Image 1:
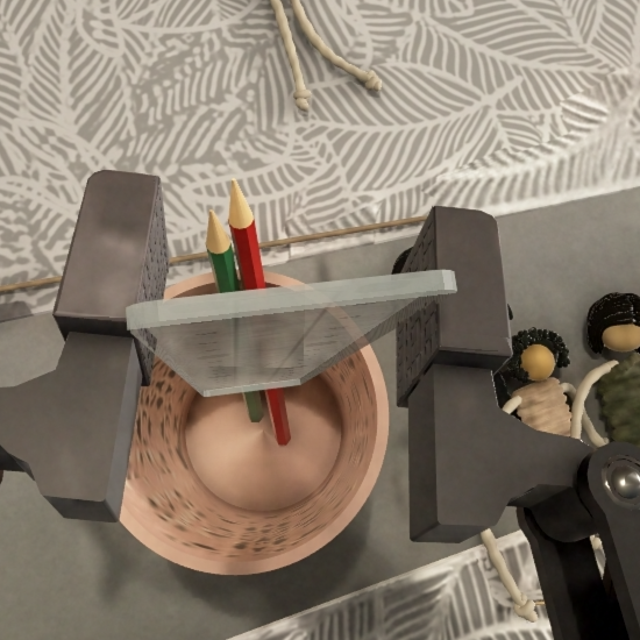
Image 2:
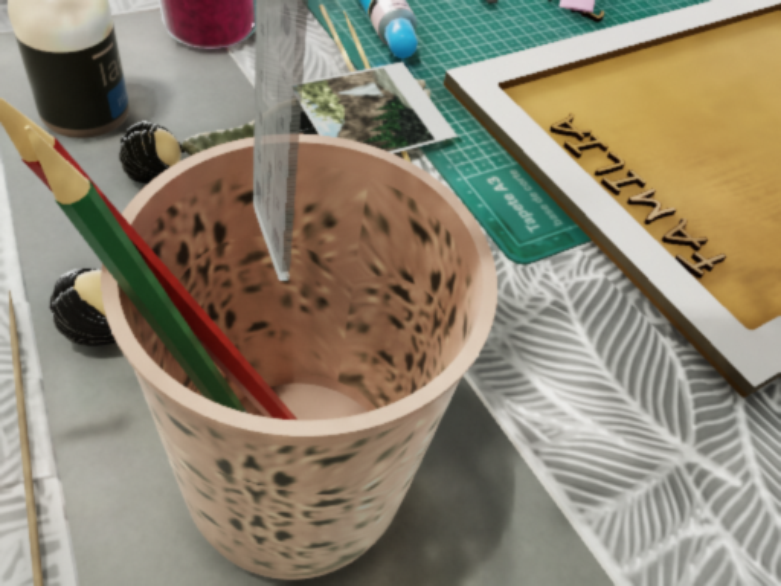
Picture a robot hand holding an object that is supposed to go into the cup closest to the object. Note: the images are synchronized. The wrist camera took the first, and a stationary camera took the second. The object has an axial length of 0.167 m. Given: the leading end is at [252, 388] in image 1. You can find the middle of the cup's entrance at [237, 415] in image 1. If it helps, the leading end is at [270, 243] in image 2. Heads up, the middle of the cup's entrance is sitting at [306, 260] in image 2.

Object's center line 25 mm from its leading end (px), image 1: [254, 383]
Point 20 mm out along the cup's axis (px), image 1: [230, 411]
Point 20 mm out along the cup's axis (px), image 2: [309, 200]
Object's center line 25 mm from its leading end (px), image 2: [273, 155]
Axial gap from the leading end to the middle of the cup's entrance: 2 mm
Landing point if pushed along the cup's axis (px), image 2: [270, 248]
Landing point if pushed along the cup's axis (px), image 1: [252, 388]
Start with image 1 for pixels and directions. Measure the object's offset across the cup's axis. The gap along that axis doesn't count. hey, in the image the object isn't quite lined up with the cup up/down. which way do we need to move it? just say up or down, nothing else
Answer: down
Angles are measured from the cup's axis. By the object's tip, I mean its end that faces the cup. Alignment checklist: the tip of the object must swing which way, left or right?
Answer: right
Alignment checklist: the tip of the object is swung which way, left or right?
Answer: left
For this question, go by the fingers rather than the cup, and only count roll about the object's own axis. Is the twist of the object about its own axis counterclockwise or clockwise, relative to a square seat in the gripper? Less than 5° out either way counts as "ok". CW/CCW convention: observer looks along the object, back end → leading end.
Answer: Counterclockwise
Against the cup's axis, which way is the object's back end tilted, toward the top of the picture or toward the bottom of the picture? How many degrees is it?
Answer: Down, 2.6°
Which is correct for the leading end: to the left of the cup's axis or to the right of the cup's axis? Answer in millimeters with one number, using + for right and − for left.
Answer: +4
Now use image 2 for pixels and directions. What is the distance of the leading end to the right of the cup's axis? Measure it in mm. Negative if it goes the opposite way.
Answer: -9
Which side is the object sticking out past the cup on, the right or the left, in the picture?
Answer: left
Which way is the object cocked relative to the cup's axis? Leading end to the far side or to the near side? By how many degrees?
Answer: Near side, 6.4°
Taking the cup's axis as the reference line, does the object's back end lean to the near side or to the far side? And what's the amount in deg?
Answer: Far side, 6.4°
